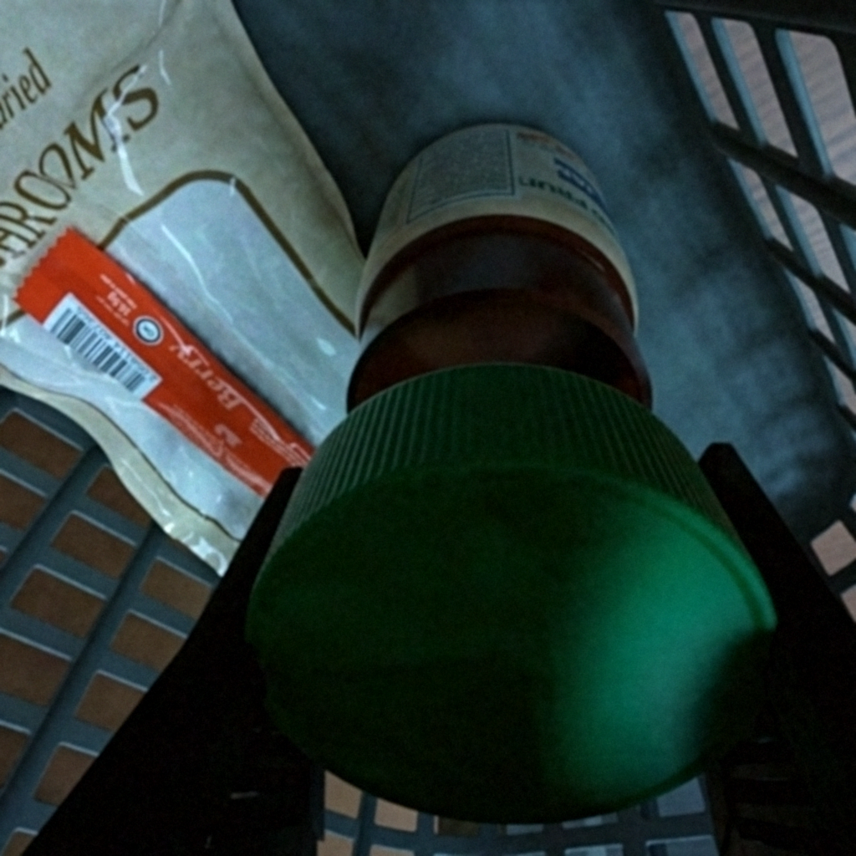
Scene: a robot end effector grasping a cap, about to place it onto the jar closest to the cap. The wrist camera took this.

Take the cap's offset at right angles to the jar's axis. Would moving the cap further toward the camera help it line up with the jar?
Yes

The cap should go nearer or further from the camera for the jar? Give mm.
Nearer, 4.1 mm.

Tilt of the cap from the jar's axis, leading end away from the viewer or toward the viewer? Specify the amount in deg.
14.3° away

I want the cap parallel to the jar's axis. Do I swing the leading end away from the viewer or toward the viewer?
Toward
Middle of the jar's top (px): (494, 423)
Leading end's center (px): (494, 554)
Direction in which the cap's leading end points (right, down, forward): [0.07, -0.47, 0.88]
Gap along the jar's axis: 27.4 mm
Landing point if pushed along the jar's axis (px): (491, 438)
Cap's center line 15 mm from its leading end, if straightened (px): (497, 641)
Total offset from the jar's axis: 4.2 mm
